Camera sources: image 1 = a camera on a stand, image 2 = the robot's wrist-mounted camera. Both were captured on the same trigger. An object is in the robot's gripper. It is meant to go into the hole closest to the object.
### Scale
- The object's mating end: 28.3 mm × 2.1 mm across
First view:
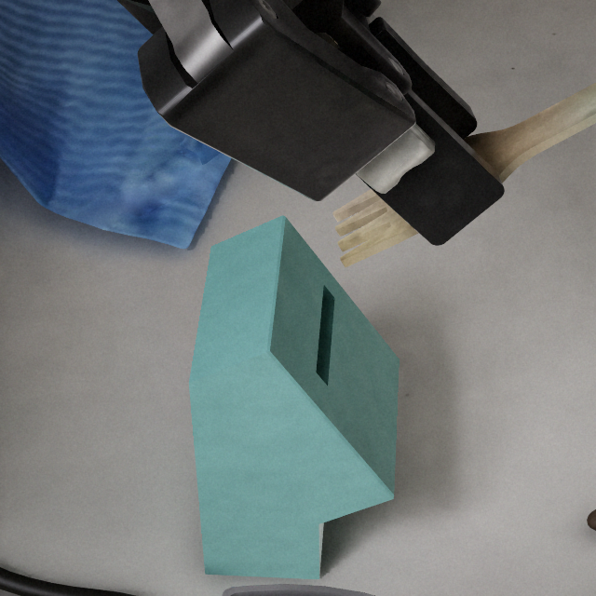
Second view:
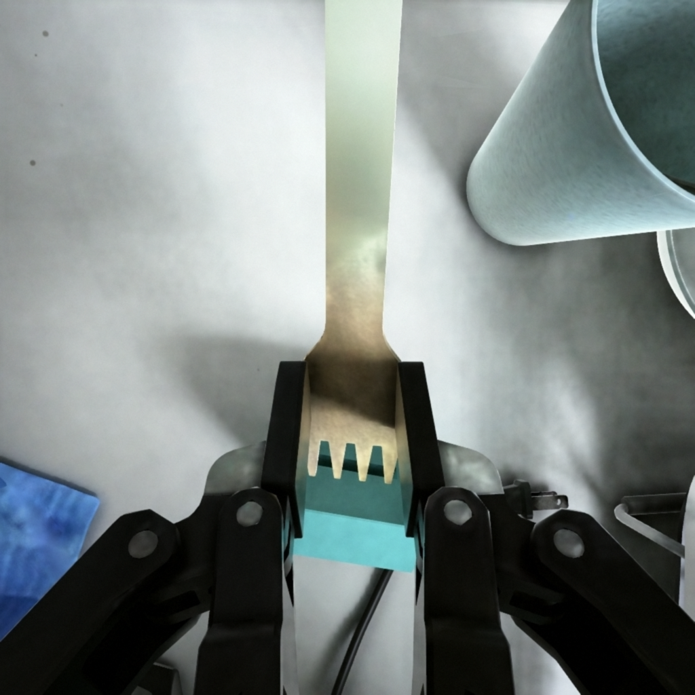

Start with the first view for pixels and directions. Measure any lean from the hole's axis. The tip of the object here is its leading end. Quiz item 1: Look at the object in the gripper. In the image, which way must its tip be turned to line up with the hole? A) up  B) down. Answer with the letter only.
A
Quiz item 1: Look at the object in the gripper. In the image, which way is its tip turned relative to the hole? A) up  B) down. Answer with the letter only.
B
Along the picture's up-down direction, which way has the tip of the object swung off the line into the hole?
Downward
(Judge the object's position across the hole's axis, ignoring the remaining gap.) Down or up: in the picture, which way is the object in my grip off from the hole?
up
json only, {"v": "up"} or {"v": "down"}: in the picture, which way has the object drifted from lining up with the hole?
{"v": "up"}
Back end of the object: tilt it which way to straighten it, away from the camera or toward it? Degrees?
Toward the camera, 11°
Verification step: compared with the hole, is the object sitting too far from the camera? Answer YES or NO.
NO
